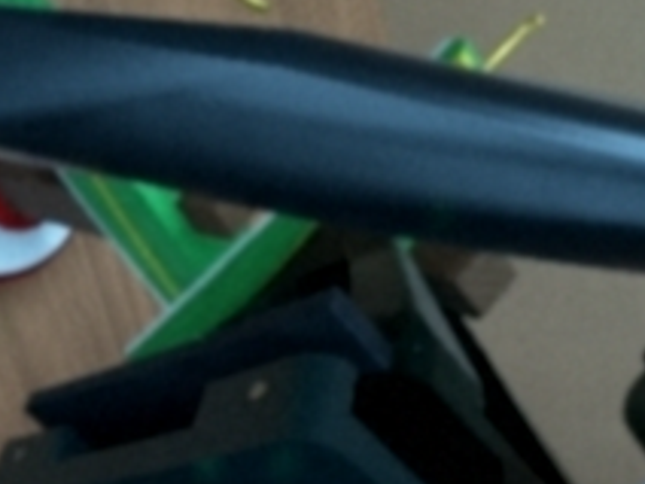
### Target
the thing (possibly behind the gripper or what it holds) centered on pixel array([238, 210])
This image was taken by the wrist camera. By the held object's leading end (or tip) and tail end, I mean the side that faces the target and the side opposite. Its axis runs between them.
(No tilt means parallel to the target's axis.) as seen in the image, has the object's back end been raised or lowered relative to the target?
it's been lowered.
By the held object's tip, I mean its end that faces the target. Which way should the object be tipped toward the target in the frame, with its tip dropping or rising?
dropping
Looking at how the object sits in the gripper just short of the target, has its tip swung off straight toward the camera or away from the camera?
Its tip has swung 17° away from the camera.
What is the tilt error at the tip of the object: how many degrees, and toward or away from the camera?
17° away from the camera
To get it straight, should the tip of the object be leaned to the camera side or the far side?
Lean it 17° to the camera side.
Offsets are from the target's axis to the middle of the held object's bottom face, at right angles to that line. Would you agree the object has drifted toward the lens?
No
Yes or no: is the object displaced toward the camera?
No
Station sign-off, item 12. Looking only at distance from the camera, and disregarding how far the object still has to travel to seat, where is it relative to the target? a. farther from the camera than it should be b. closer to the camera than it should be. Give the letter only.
a
